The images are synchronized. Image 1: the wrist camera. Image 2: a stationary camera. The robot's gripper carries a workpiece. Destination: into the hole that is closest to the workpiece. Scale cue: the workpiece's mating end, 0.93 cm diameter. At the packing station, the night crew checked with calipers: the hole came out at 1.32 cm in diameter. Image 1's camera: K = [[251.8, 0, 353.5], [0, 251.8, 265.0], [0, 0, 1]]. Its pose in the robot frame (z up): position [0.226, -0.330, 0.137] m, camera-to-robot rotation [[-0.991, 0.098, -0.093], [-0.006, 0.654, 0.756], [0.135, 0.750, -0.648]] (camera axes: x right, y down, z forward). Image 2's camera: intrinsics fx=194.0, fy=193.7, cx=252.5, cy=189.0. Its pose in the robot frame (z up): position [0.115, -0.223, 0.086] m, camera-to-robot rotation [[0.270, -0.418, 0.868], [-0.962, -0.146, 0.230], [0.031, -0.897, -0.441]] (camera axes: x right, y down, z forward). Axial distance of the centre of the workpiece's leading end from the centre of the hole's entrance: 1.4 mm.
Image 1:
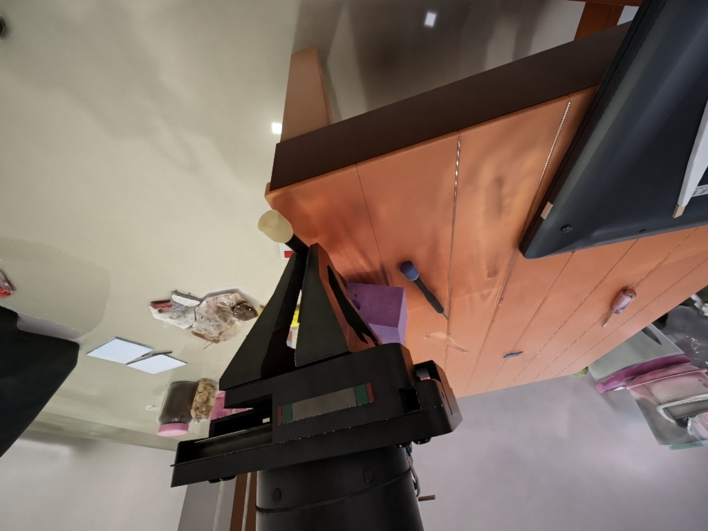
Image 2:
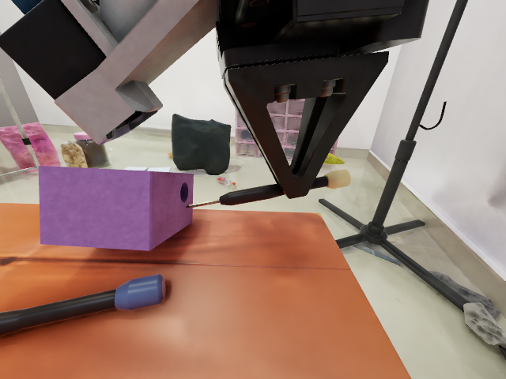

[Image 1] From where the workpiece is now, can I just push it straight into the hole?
No. Swing the workpiece's back end 14° right and 6° farther from the camera, pivoting on its leading end. Move the workpiece 6.6 mm left and 6.7 mm closer to the camera. Then push it straight in.
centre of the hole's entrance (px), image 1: (352, 306)
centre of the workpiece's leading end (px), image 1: (357, 296)
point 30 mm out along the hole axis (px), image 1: (343, 286)
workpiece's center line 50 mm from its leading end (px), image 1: (328, 271)
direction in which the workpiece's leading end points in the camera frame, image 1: [0.40, 0.43, 0.81]
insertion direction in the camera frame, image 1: [0.21, 0.62, 0.76]
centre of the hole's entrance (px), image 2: (184, 192)
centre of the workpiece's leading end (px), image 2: (185, 207)
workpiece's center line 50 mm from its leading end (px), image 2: (261, 193)
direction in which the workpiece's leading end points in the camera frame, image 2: [-0.98, 0.18, -0.10]
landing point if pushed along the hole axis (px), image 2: (183, 207)
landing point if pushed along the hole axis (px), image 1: (357, 297)
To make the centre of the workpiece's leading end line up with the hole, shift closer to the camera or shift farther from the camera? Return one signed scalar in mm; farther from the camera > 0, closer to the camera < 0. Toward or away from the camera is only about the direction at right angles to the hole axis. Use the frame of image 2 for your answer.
0.5
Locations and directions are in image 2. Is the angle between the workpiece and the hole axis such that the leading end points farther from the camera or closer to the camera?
closer
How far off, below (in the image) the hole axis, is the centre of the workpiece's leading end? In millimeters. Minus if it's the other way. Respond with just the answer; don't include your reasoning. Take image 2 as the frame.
9.4
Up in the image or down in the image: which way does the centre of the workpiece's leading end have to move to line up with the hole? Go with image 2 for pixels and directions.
up
